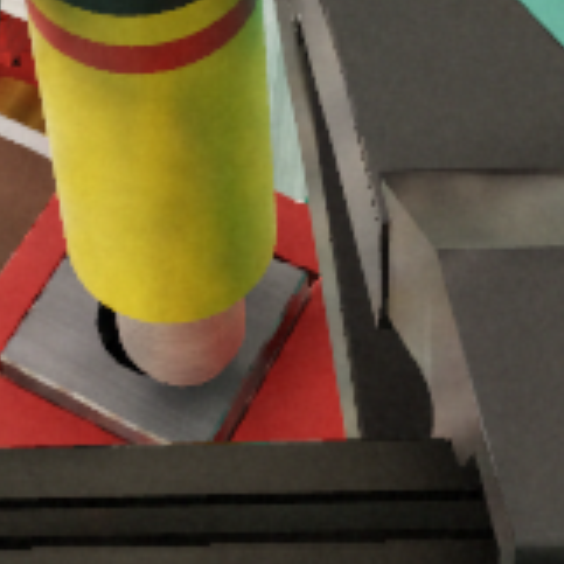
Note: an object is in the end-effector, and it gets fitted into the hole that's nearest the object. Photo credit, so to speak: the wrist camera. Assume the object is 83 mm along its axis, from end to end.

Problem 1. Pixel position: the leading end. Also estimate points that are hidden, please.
(183, 338)
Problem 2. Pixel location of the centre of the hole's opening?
(161, 317)
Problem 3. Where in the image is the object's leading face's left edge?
(126, 345)
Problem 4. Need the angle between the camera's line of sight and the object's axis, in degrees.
31°
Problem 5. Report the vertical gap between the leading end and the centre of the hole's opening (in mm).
2 mm
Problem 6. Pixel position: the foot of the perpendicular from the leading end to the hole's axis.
(160, 308)
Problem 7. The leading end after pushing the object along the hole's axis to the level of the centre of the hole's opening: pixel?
(184, 347)
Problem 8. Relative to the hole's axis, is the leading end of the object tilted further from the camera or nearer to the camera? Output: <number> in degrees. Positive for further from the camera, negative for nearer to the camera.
-1
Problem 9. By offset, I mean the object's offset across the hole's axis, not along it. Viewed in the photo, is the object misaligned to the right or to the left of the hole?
Right
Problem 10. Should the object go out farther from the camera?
Yes
